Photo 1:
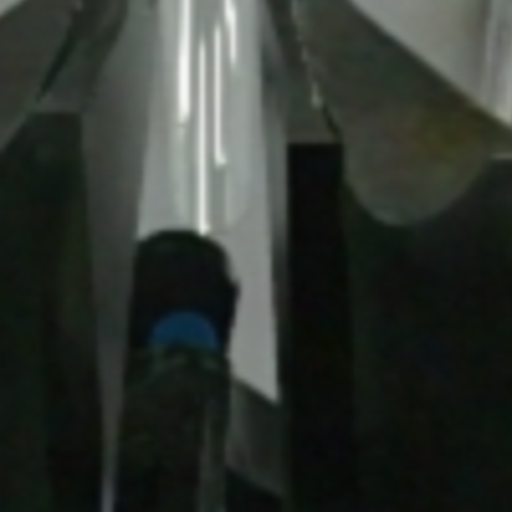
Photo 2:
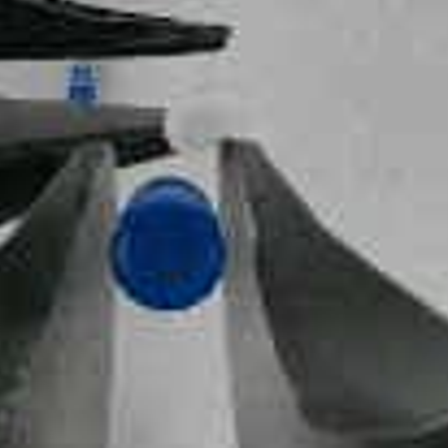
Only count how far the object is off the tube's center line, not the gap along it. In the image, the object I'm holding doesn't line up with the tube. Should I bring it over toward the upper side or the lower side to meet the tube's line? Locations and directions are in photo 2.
upper

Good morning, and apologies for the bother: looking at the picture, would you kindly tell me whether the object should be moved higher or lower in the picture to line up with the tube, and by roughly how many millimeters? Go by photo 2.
Higher, by 5.4 mm

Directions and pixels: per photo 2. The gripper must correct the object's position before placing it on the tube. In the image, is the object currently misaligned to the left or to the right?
To the left

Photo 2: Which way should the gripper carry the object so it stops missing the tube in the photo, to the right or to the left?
It should carry it to the right.
